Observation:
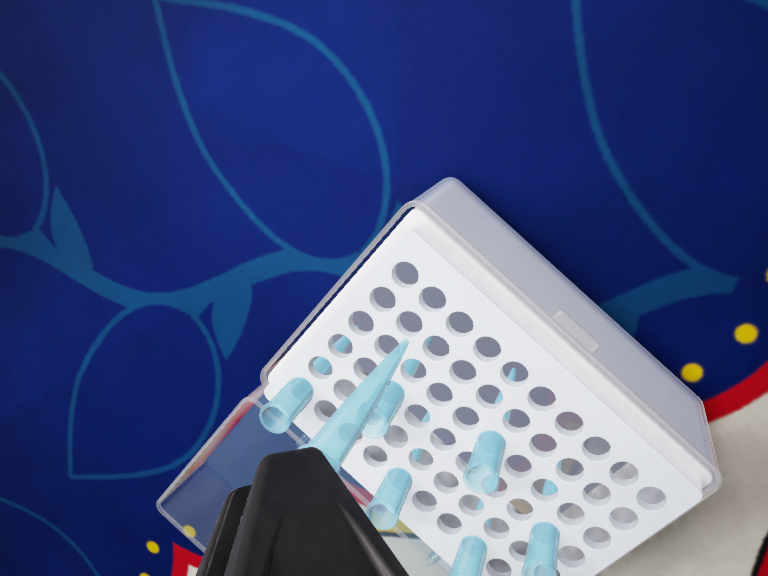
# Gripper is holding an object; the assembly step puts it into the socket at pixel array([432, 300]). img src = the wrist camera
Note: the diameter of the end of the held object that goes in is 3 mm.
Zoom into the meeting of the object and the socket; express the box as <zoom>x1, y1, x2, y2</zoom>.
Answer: <zoom>330, 210, 510, 390</zoom>
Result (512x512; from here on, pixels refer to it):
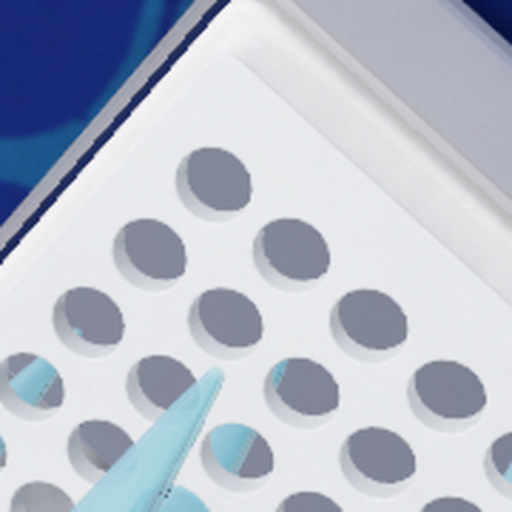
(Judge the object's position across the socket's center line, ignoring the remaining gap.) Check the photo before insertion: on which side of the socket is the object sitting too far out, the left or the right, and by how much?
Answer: The right, 2.9 mm
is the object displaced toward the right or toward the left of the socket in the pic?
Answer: toward the right
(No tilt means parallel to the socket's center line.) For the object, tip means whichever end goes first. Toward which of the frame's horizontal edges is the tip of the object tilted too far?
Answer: Toward the top edge
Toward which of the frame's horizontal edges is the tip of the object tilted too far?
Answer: Toward the top edge
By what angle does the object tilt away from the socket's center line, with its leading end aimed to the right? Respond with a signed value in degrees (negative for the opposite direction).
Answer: 2
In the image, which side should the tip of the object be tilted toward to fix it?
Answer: Left
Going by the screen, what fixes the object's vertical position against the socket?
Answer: Bring it lower
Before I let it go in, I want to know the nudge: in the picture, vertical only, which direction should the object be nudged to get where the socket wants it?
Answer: Down
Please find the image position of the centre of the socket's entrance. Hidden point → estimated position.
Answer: (291, 256)
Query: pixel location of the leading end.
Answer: (217, 374)
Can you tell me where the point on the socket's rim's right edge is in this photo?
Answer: (330, 260)
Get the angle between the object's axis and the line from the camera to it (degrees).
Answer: 31°
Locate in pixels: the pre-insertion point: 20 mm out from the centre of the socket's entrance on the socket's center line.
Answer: (238, 328)
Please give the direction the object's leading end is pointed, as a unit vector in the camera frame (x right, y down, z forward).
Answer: [0.33, -0.36, 0.88]
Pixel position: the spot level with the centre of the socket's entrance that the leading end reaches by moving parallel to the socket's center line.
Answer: (320, 230)
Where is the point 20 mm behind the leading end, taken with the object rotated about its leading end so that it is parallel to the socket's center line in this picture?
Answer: (144, 475)
